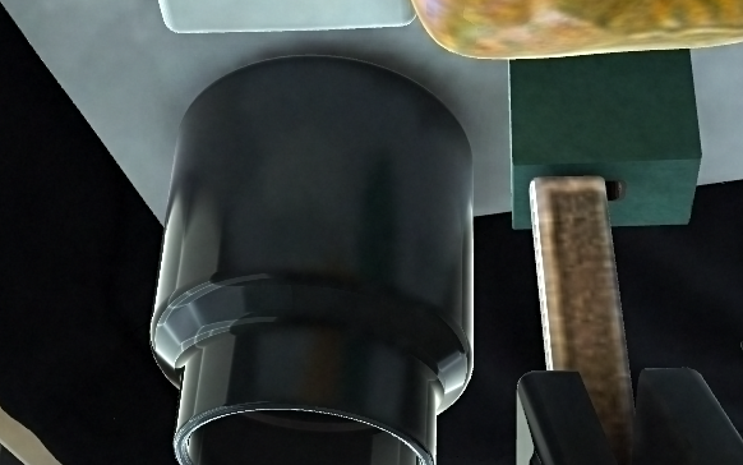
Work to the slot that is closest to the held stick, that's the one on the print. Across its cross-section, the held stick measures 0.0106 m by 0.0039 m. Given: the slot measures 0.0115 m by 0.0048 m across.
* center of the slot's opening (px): (580, 191)
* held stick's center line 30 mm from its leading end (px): (587, 365)
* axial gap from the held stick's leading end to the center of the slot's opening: 1 mm
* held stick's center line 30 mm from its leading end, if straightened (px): (575, 363)
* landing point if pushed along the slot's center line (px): (565, 174)
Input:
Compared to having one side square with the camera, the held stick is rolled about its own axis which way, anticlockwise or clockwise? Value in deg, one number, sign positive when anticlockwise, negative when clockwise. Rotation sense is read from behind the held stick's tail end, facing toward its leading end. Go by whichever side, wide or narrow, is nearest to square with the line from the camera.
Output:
-10.1
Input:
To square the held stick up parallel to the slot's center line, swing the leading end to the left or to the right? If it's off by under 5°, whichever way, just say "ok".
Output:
ok
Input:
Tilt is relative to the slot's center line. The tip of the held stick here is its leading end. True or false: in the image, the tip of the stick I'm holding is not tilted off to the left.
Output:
False
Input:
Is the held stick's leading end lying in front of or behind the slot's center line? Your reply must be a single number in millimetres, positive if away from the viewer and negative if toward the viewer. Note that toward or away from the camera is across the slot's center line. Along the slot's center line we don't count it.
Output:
-4
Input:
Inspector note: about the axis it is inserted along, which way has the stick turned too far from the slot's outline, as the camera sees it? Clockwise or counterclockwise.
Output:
clockwise
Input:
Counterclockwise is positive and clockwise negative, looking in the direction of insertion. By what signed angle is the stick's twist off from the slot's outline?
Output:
-4.5°
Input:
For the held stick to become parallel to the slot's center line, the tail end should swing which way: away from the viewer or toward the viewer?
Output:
toward
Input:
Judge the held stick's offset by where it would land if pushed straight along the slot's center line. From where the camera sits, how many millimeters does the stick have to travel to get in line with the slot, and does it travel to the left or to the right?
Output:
2 mm, to the right
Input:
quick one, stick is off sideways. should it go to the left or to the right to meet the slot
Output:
to the right
